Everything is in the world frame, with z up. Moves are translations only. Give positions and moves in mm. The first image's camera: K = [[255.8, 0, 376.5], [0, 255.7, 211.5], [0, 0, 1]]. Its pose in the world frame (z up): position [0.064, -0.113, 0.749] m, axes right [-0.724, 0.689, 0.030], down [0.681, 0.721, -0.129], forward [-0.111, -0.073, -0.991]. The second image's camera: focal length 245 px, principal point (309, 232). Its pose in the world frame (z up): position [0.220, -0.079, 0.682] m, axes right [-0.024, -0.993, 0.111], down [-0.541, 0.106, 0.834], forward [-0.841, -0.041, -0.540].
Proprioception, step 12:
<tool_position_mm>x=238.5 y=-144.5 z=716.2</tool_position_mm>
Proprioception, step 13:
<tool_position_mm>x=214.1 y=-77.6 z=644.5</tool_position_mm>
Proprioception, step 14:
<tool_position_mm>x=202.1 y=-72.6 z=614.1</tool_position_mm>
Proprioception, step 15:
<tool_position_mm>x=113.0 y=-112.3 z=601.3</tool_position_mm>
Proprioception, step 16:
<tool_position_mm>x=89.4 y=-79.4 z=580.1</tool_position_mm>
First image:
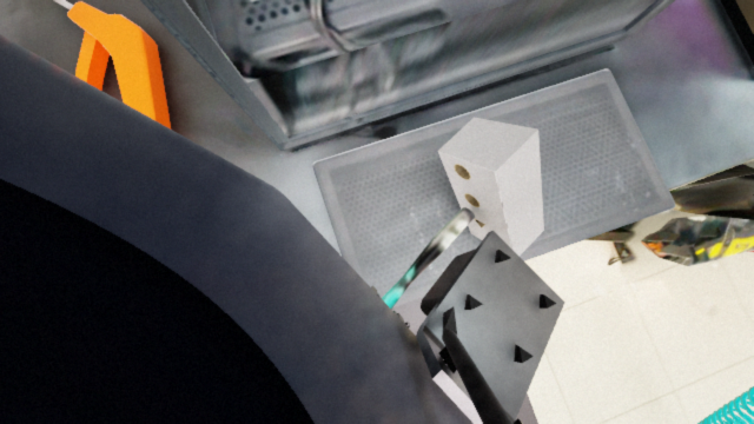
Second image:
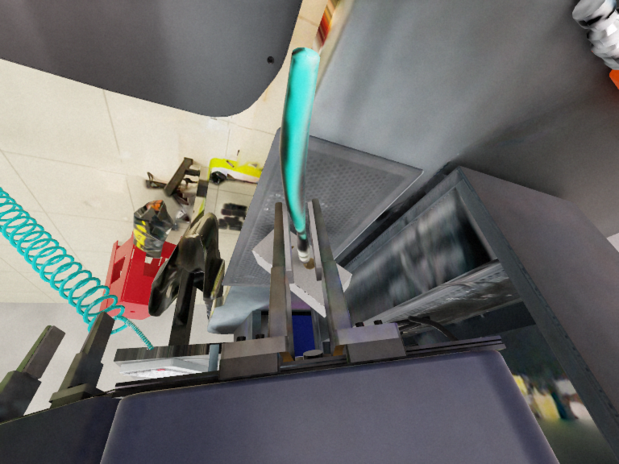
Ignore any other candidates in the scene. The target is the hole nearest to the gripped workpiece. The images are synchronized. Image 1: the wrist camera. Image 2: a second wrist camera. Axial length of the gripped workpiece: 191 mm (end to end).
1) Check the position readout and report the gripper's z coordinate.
580.1 mm
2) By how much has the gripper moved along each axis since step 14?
x=-112.7 y=-6.8 z=-34.0
